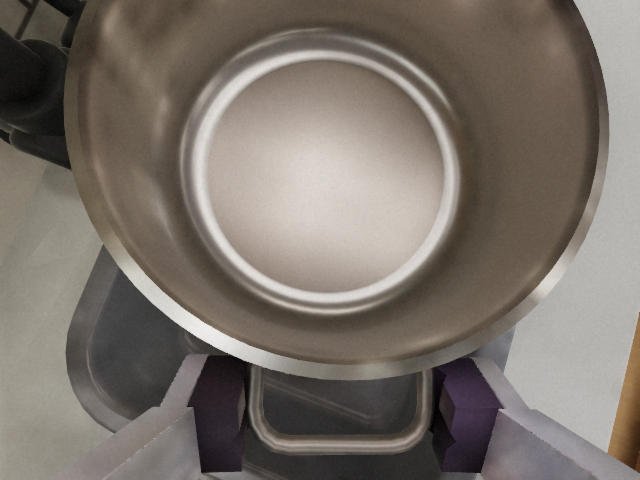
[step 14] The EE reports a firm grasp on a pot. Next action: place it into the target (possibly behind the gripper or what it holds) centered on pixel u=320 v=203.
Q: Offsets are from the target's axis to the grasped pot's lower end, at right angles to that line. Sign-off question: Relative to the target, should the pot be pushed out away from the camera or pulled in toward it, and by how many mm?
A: In toward the camera, 4.0 mm

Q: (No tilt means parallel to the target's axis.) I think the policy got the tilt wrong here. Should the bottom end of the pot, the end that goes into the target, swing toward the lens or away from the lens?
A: toward

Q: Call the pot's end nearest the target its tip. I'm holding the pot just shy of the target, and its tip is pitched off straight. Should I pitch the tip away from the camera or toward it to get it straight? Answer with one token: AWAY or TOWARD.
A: TOWARD

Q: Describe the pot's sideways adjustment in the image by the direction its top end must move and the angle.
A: Left, 9°

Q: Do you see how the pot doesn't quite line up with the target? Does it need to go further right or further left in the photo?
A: It needs to go further left.

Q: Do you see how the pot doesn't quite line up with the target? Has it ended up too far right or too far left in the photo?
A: It's ended up too far right.

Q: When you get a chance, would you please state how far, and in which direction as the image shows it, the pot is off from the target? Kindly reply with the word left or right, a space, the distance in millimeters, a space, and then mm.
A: right 6.4 mm
